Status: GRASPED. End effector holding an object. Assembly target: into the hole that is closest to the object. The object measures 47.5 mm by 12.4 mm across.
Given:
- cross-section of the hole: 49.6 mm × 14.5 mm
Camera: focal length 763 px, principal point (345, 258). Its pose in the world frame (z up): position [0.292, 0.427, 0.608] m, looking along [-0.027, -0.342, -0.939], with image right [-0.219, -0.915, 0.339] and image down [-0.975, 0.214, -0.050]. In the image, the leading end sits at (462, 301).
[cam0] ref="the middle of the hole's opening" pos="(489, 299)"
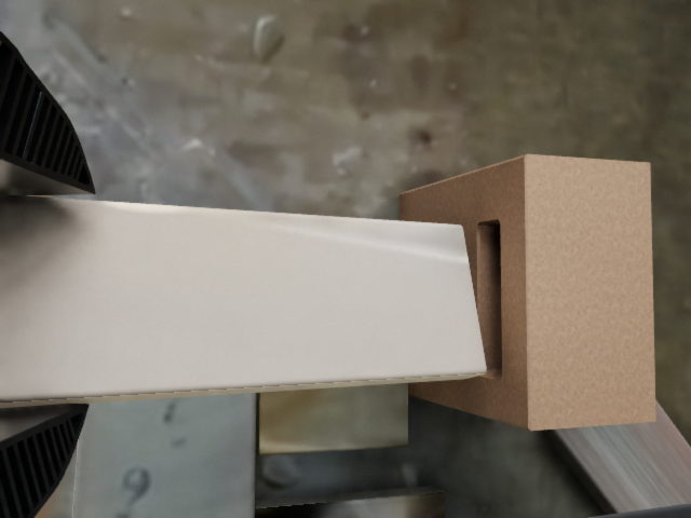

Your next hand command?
Tilt the object's tail end 11 degrees away from the camera, pivoting on its leading end. Roll it 14 degrees clockwise, as seen from its tail end. Move the object 1.7 mm towards the camera. Then push it straight in.

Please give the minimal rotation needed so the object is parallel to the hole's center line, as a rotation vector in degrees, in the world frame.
[-10, 2, 0]

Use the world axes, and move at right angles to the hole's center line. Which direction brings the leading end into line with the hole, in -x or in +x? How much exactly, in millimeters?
+x, 0.6 mm

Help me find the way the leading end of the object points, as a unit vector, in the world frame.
[-0.23, -0.95, -0.19]

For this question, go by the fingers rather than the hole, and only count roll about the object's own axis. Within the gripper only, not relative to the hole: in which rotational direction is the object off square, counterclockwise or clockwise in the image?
Counterclockwise

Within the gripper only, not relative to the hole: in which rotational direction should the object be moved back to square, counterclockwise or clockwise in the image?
Clockwise
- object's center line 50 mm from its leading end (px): (322, 301)
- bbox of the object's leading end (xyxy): [439, 223, 488, 379]
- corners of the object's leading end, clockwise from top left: (439, 235), (462, 223), (488, 373), (462, 379)
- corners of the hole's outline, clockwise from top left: (476, 222), (500, 218), (502, 380), (478, 376)
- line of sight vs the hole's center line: 60 degrees
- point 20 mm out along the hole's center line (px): (431, 299)
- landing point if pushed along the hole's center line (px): (486, 301)
